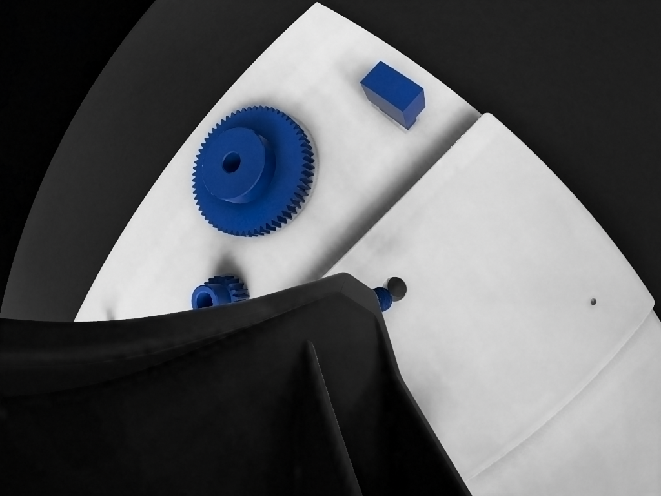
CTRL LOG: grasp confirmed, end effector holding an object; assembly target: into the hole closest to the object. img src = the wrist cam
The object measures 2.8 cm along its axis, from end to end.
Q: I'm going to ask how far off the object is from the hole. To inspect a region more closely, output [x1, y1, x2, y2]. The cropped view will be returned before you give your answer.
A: [330, 260, 430, 360]
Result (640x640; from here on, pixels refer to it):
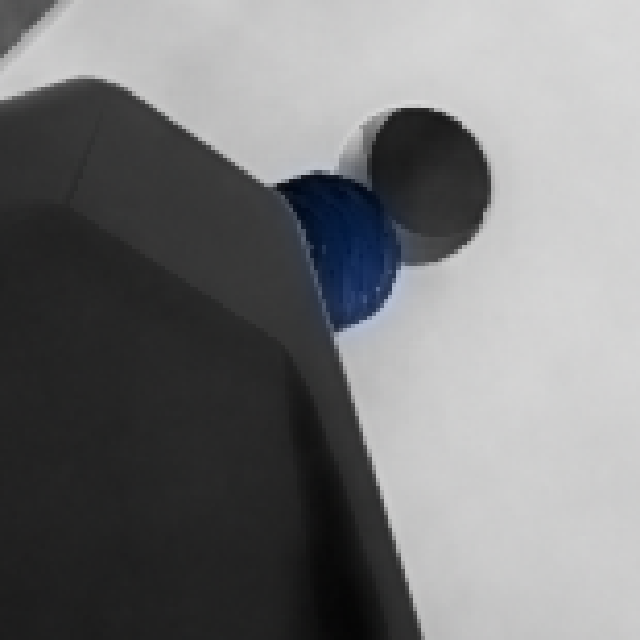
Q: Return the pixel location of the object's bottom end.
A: x=326, y=250
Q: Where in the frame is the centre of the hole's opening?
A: x=412, y=185
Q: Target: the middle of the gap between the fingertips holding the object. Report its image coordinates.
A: x=43, y=241
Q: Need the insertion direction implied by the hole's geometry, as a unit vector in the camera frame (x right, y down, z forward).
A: [0.30, 0.03, 0.95]
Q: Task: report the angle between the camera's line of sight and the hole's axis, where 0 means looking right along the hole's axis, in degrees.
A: 8.1 degrees
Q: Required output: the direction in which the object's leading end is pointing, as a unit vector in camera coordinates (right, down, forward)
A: [0.51, -0.02, 0.86]
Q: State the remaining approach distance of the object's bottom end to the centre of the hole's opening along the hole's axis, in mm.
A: Unclear from nearly end-on: roughly 11 to 25 mm. A side view would settle it.
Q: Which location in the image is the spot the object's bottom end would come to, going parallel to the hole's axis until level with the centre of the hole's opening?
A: x=366, y=221
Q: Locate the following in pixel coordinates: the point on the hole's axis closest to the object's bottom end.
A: x=378, y=209
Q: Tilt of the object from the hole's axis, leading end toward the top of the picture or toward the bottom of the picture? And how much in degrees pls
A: Hard to tell from this view: probably between 23.0 degrees up and 25.0 degrees down. I'd look again from closer, or from another side.
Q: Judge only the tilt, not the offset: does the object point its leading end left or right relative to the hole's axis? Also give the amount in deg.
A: Hard to tell from this view: somewhere between 0.0 degrees and 49.0 degrees right. A closer look or another angle would help.
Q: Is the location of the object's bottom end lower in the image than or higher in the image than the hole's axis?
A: Lower
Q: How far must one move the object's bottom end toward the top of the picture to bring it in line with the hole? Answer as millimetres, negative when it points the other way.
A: +2
